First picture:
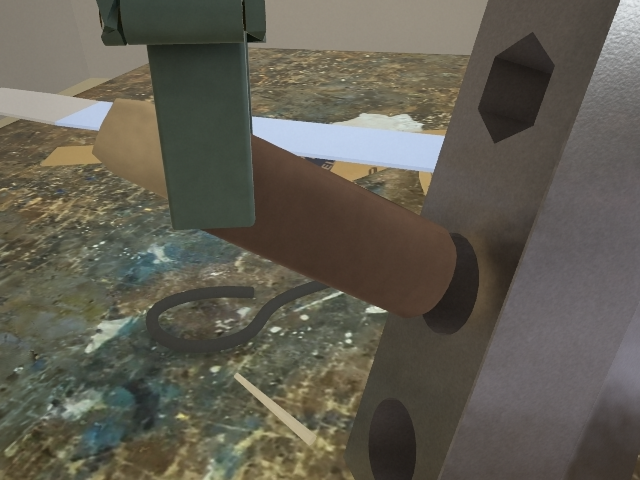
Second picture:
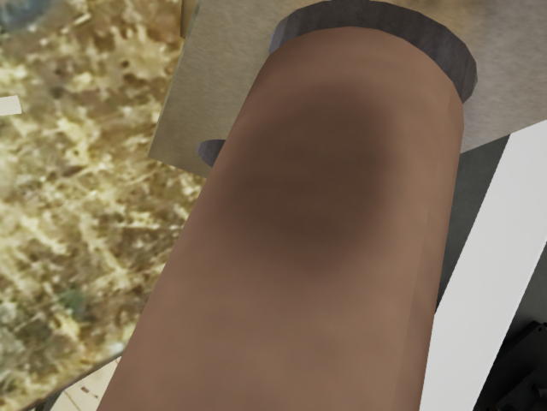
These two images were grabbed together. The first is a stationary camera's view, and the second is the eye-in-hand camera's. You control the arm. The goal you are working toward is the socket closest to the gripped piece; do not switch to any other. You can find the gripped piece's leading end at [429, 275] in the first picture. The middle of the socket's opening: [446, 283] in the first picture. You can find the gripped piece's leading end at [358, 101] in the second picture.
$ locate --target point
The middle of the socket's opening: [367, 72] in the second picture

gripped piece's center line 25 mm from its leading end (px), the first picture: [370, 248]
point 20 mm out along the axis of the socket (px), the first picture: [397, 277]
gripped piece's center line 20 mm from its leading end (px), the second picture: [329, 193]
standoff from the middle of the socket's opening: 7 mm
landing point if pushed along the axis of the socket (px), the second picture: [367, 66]
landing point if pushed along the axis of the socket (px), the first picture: [446, 278]
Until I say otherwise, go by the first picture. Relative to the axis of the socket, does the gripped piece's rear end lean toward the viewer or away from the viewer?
away
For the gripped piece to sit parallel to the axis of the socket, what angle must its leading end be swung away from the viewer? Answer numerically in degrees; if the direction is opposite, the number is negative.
3
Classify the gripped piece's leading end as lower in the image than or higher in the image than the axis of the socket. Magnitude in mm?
2 mm higher
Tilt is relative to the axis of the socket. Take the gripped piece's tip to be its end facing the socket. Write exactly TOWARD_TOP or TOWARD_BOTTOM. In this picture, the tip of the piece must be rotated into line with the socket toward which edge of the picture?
TOWARD_TOP
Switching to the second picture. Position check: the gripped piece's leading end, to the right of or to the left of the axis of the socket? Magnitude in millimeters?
0 mm
